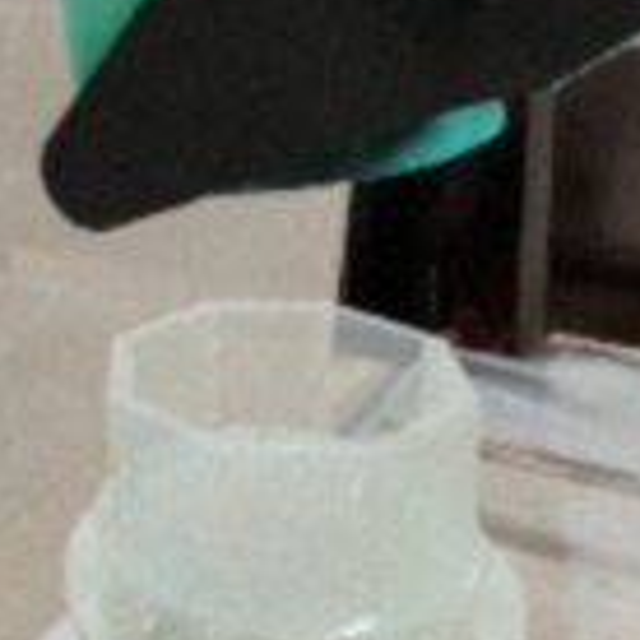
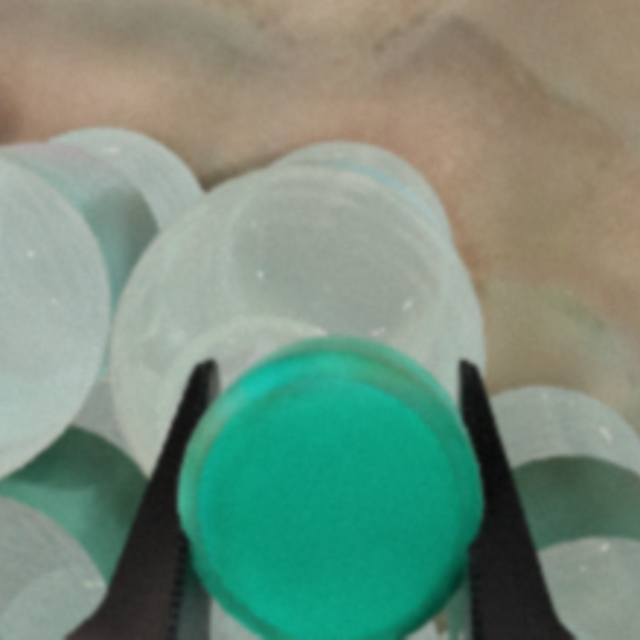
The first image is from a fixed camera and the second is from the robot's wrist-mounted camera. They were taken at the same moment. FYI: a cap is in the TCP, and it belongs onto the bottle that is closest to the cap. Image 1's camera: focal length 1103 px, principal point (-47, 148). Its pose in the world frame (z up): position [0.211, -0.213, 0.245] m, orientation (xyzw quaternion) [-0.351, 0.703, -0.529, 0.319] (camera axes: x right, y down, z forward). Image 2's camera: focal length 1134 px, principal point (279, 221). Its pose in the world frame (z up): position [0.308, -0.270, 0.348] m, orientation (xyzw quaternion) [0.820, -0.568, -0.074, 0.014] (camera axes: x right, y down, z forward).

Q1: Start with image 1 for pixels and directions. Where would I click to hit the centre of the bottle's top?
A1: (280, 366)

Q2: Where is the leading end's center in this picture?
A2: (282, 144)

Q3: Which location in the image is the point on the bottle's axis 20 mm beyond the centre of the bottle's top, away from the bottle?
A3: (278, 86)

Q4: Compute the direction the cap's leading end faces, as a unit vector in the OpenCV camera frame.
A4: [0.17, 0.97, 0.17]

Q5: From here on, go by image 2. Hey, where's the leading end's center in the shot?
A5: (337, 470)

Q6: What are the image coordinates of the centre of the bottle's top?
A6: (251, 465)

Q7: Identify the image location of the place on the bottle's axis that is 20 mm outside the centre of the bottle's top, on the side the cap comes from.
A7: (227, 523)

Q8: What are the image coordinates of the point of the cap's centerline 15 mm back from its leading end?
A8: (328, 502)

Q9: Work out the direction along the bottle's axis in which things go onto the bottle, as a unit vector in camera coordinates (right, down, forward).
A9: [0.11, -0.11, 0.99]

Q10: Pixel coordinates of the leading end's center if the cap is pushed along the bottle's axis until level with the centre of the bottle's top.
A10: (343, 437)

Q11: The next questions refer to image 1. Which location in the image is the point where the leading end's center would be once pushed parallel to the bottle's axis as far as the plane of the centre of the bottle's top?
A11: (283, 300)

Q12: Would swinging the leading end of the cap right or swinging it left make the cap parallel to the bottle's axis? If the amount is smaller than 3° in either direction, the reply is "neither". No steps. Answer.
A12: left

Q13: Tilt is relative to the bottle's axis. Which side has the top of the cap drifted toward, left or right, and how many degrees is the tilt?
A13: Left, 6°

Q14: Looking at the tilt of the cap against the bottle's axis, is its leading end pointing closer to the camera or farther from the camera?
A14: closer

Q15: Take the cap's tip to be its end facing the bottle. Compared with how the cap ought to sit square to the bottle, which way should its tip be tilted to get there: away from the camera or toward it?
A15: Away from the camera

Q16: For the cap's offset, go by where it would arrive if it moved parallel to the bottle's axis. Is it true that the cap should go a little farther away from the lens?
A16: No

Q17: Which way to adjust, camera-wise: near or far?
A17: Near.

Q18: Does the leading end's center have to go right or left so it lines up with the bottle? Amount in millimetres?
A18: 0 mm

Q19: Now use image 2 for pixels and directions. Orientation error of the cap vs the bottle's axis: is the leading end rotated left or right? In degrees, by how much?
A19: right, 2°

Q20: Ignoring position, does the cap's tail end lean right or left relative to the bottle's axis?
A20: left
